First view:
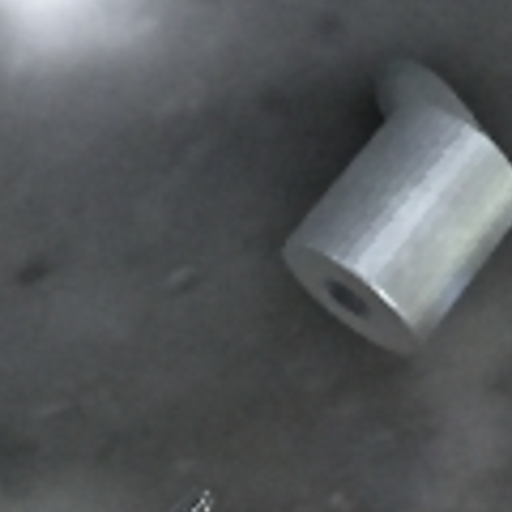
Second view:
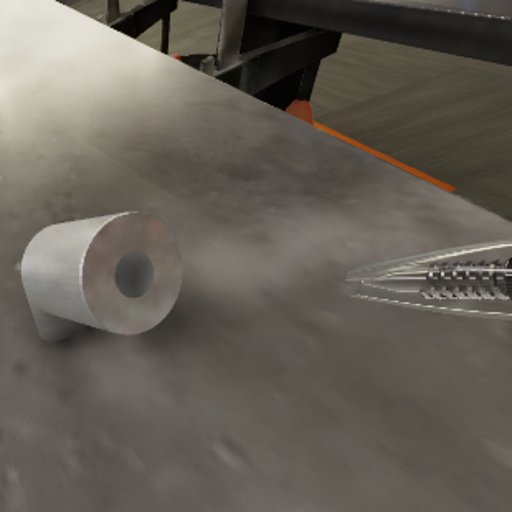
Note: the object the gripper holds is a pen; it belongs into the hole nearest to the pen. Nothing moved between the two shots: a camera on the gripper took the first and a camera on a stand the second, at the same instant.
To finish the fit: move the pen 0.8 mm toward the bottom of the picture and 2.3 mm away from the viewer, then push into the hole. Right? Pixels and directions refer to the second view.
No. That move goes the wrong way. Tilt the pen's tail end 5° toward the bottom of the picture and 3° toward the viewer, pivoting on its leading end. Move the pen 0.8 mm toward the bottom of the picture and 2.3 mm toward the viewer. Then push it straight in.
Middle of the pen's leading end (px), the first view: [206, 491]
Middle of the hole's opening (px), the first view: [348, 299]
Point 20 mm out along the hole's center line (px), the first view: [264, 403]
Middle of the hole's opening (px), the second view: [134, 274]
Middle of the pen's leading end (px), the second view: [353, 282]
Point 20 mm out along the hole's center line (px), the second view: [223, 280]
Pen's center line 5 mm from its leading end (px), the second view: [413, 281]
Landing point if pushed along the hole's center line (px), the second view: [144, 271]
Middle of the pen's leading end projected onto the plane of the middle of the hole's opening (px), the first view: [354, 308]
